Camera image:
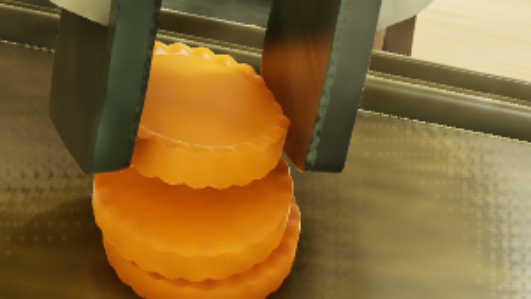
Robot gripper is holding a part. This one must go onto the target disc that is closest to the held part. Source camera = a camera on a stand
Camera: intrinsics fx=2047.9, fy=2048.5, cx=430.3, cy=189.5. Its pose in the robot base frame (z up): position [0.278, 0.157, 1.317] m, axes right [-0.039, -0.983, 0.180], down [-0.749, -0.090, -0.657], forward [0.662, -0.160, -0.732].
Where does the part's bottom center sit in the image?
[183, 131]
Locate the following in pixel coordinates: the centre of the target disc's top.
[195, 178]
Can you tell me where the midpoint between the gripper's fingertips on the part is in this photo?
[193, 145]
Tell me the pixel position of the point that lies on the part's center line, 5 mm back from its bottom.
[189, 105]
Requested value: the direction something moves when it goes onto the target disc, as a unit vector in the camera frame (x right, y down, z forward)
[-0.18, 0.66, 0.73]
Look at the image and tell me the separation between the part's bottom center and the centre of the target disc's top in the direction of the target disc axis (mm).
7
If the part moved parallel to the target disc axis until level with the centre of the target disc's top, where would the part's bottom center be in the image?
[178, 162]
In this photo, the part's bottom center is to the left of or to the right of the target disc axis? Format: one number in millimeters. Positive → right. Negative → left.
-3
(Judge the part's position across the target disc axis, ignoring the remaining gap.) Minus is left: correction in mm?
3 mm
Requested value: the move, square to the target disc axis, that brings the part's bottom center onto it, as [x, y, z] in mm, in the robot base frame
[-3.1, -2.7, 0.0]
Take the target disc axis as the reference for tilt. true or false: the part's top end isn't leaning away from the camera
false
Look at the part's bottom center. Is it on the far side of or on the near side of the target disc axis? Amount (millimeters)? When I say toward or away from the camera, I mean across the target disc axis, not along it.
3 mm to the far side
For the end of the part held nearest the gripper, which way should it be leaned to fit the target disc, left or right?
left
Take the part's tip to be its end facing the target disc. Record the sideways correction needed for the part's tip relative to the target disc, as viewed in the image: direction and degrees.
Right, 5°
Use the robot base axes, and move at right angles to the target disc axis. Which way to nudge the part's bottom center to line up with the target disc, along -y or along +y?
-y
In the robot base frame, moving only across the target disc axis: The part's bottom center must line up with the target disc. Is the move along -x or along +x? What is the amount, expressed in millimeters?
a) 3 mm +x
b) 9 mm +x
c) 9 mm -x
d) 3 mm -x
d
